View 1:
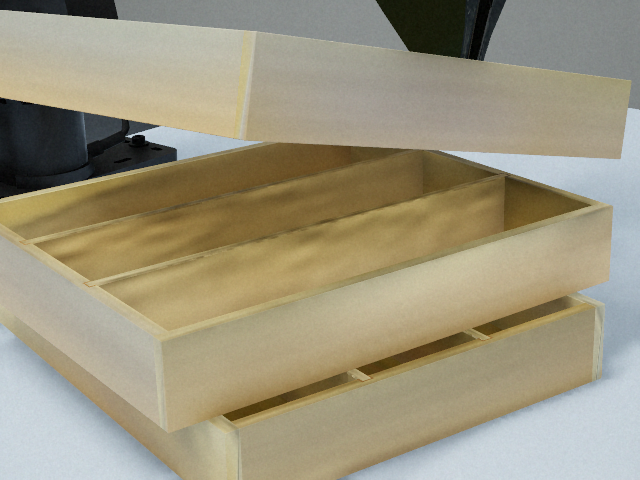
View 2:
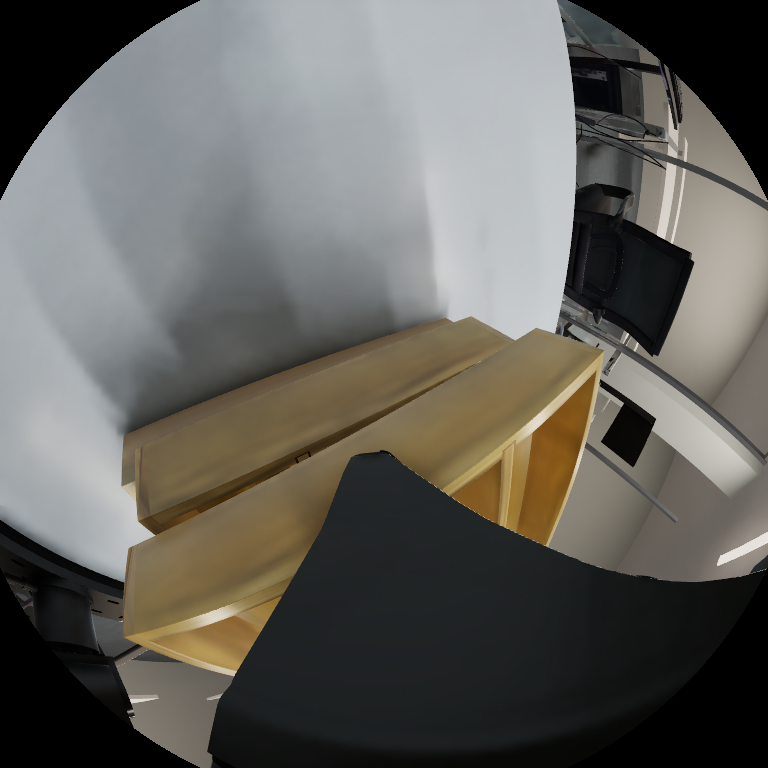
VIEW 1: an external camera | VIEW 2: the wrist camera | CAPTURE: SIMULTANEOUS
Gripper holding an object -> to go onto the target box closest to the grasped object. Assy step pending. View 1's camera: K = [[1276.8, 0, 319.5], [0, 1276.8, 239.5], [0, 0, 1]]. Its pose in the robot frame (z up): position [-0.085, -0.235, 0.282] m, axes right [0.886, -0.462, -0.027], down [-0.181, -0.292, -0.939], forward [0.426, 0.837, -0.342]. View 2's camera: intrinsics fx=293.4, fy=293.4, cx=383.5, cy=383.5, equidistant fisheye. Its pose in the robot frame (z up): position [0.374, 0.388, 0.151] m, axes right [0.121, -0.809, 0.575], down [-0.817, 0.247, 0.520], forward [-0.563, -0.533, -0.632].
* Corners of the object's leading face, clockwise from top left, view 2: (127, 547), (536, 327), (511, 547), (345, 657)
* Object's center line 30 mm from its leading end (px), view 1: (303, 64)
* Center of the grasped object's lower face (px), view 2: (414, 567)
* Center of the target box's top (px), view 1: (279, 206)
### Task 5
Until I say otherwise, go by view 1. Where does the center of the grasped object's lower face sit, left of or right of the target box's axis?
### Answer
Right
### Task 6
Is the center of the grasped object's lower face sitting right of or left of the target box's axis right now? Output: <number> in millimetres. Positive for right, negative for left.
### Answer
10.3
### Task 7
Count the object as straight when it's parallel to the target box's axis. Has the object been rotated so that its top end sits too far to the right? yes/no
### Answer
yes
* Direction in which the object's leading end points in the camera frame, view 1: [-0.11, 0.99, 0.13]
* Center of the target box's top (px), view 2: (378, 531)
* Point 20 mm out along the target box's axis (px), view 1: (277, 168)
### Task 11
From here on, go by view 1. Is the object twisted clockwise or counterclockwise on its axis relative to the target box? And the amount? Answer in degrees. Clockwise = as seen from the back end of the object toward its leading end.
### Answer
Counterclockwise, 8°
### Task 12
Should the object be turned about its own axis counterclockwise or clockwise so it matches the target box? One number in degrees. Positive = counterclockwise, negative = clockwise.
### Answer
-8
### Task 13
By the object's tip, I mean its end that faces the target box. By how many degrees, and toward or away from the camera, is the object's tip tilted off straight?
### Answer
12 degrees, toward the camera.
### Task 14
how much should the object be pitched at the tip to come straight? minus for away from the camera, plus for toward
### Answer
-12°
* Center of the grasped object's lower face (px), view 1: (297, 125)
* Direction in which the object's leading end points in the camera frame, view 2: [-0.48, -0.36, 0.80]
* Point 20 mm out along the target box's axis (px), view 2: (393, 551)
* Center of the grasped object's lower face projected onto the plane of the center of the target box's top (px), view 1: (299, 202)
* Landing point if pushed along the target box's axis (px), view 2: (379, 524)
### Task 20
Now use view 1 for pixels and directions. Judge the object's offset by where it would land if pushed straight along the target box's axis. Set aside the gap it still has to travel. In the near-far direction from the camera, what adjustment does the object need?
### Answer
Move it nearer the camera.
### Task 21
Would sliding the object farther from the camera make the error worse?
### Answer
Yes
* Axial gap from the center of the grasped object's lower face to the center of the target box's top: 39.9 mm
